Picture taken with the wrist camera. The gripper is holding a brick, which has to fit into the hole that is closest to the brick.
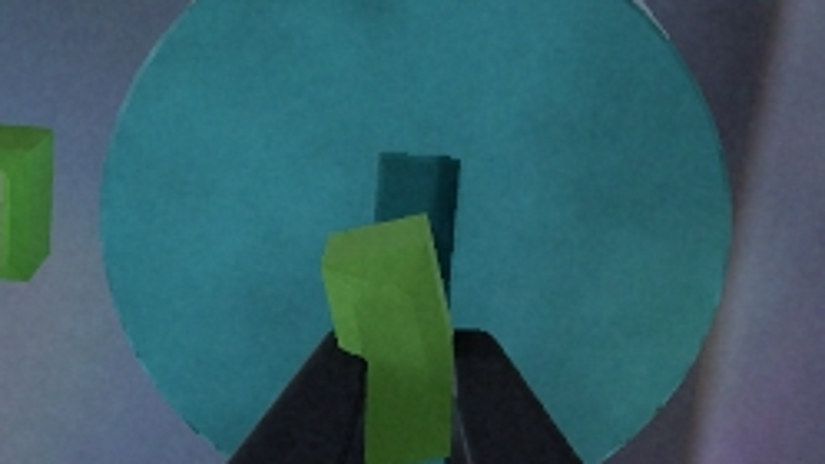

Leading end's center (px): [399, 320]
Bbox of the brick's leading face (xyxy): [328, 213, 469, 425]
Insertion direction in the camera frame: [0.01, -0.20, 0.98]
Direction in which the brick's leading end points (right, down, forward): [-0.01, -0.10, 0.99]
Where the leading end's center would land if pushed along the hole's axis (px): [412, 186]
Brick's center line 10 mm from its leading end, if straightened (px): [394, 373]

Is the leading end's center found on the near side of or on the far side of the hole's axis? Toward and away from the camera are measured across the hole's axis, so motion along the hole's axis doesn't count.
Near side

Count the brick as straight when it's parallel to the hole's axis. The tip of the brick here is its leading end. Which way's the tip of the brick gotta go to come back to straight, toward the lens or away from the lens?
Toward

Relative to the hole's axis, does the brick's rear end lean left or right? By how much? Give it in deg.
Right, 1°

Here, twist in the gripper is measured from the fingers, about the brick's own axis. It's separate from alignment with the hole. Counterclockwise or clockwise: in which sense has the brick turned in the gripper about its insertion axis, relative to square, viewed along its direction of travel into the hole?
Counterclockwise

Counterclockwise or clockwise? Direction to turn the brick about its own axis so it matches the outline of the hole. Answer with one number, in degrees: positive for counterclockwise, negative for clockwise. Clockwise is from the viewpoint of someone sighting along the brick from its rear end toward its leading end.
-17

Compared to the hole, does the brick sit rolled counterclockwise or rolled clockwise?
Counterclockwise
